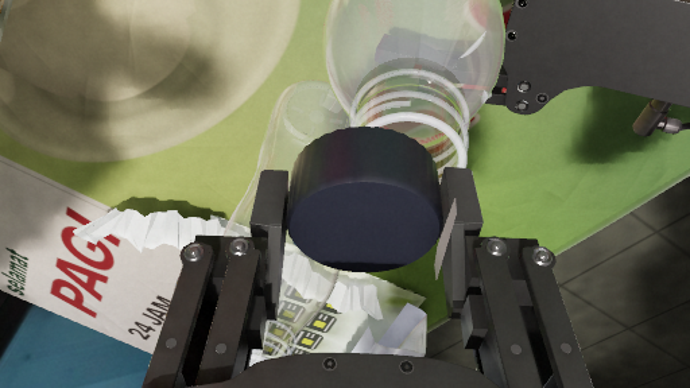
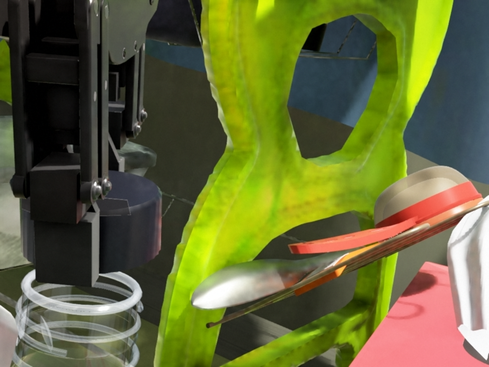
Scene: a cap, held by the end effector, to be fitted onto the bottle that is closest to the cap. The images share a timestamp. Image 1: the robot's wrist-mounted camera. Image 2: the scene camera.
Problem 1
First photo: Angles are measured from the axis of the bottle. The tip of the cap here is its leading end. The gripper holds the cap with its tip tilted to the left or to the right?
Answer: The tip is tilted to the left.

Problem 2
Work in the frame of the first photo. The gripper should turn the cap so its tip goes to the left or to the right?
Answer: So the tip goes to the right.

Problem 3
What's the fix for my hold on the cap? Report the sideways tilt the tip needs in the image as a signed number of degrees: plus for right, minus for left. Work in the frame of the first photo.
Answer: 5°

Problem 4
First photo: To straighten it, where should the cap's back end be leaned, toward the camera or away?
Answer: It should be leaned toward the camera.

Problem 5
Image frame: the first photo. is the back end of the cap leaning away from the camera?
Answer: yes

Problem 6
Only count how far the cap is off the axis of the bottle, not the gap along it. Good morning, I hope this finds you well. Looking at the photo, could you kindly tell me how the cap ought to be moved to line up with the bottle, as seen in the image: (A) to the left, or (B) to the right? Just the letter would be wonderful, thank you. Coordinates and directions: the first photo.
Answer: B

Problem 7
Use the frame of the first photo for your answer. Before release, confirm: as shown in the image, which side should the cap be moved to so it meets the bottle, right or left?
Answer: Right

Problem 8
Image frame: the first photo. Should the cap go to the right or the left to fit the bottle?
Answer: It should go to the right.

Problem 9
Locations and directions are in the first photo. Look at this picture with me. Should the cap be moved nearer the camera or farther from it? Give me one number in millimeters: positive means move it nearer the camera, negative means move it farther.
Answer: +1 mm

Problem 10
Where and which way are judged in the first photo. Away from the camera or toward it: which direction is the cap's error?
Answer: Away from the camera.

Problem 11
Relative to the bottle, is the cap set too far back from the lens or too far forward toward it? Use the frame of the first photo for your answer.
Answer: Too far back from the lens, 1 mm.
